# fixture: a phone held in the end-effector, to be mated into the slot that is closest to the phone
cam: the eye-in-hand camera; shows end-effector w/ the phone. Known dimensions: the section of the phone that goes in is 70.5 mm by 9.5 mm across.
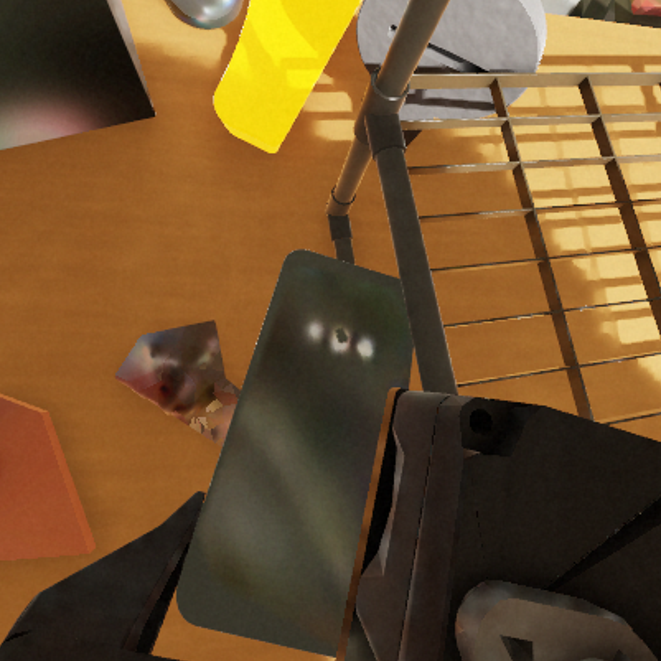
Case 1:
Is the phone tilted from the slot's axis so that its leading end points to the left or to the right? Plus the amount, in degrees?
9.2° left
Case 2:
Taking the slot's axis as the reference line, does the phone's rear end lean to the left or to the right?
right
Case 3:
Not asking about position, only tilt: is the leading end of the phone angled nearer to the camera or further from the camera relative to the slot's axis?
further
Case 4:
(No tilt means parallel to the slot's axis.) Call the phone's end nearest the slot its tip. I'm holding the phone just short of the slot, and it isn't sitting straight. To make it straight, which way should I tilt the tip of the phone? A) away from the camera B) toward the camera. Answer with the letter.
B
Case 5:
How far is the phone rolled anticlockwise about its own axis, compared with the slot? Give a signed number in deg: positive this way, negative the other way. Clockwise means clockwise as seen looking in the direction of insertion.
+0.5
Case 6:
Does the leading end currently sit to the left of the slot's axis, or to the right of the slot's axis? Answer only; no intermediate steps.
right
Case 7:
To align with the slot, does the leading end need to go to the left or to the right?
left
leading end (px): (353, 268)
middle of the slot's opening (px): (440, 55)
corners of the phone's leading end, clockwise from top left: (298, 245), (412, 281), (405, 289), (296, 255)
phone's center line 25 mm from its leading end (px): (344, 310)
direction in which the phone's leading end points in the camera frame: [0.21, -0.81, 0.55]
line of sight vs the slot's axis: 43.8°
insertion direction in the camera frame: [0.39, -0.87, 0.30]
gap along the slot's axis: 151 mm
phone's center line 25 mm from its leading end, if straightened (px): (334, 312)
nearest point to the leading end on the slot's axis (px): (348, 266)
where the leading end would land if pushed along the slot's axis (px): (445, 56)
